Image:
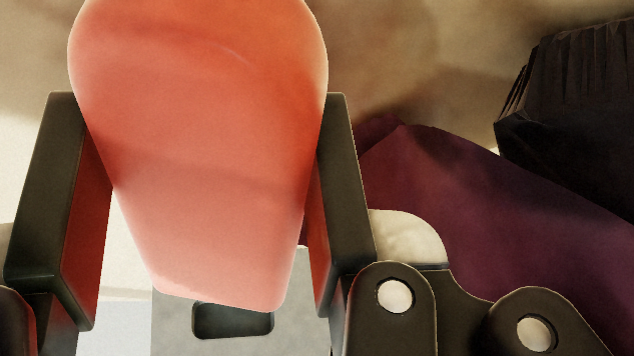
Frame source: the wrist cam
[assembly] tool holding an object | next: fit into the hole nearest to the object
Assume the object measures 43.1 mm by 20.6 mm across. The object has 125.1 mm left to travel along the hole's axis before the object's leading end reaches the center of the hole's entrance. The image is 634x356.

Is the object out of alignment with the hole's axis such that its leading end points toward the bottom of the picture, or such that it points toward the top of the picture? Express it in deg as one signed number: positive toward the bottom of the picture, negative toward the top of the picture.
+9
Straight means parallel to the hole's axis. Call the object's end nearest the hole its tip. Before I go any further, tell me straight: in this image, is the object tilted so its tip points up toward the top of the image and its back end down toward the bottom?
No
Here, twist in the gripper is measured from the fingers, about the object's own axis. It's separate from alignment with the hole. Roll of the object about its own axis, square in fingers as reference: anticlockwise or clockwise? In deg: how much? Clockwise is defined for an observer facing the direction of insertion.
clockwise, 14 degrees
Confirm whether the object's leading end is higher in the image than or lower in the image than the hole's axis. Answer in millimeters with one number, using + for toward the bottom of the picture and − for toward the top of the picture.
-2.7
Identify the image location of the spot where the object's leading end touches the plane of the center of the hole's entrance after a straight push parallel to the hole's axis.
x=224, y=311
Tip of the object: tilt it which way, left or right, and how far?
2° to the left
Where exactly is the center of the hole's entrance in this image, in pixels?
x=233, y=316
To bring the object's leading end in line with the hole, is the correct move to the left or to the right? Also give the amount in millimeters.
right, 5.1 mm
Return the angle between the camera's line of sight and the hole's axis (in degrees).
5 degrees
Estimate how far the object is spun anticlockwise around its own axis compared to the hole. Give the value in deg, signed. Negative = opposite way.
-14
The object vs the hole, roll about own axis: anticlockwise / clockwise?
clockwise
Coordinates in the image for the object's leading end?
x=222, y=272
